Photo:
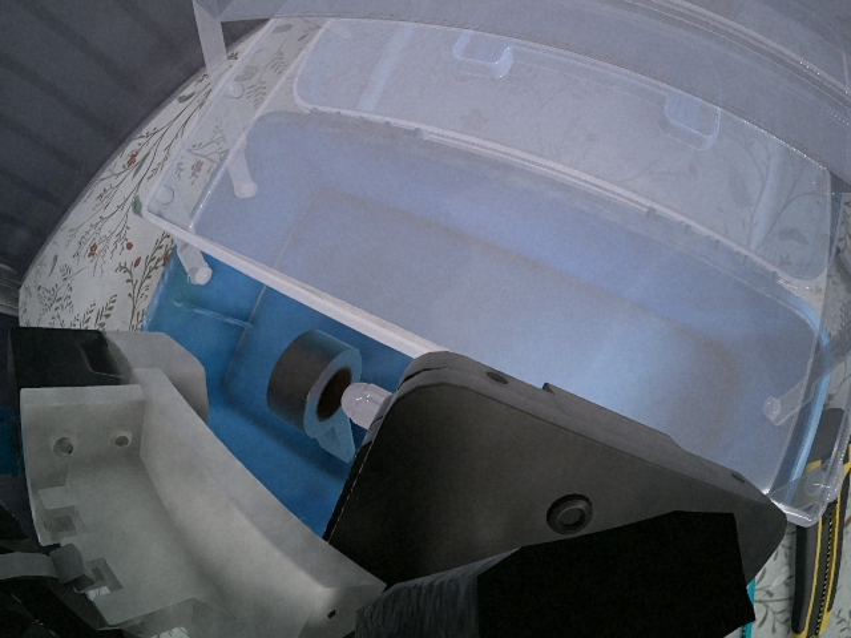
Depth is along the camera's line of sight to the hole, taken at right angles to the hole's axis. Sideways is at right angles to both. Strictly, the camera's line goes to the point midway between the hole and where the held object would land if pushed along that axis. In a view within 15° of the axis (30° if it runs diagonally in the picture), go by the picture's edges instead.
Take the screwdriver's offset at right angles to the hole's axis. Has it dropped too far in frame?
No
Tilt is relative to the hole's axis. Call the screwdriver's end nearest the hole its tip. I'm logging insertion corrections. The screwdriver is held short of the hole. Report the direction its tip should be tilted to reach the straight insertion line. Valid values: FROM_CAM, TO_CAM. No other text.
FROM_CAM
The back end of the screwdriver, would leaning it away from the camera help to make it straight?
No
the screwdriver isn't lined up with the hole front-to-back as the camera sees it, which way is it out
back, away from the camera
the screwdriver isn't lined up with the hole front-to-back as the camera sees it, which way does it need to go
forward, toward the camera
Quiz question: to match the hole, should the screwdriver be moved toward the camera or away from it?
Toward it
